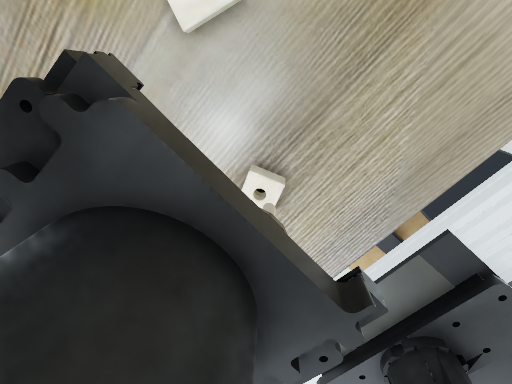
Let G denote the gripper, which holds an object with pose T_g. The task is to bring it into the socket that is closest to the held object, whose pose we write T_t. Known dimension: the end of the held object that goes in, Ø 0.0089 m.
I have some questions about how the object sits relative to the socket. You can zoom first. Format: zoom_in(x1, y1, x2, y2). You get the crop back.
zoom_in(230, 170, 330, 270)
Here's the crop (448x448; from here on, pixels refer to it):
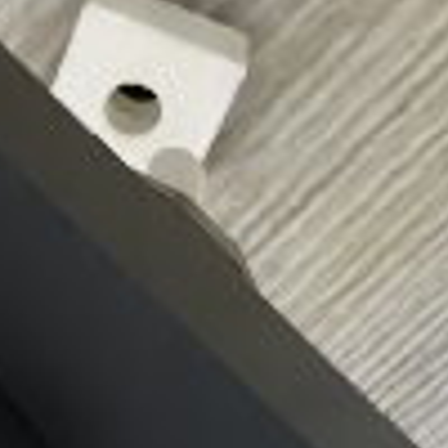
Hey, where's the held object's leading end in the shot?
(174, 172)
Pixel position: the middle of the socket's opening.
(132, 110)
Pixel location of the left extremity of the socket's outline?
(104, 104)
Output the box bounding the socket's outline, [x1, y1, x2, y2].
[104, 83, 161, 136]
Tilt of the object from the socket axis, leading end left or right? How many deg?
Can't tell exactly from this view: somewhere between 19.0° left and 25.0° right. A closer look or another angle would help.
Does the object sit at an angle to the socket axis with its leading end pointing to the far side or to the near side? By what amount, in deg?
Unclear from this view: probably between 11.0° to the near side and 36.0° to the far side. A closer look or another angle would help.
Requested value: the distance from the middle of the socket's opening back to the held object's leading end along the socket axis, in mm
23.9 mm
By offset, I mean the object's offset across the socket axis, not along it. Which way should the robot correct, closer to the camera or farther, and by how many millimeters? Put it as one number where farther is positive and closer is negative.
+2.3 mm
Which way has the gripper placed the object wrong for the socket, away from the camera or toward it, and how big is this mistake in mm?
Toward the camera, 2.3 mm.
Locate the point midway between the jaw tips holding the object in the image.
(173, 249)
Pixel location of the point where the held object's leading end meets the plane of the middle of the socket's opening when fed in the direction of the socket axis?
(185, 109)
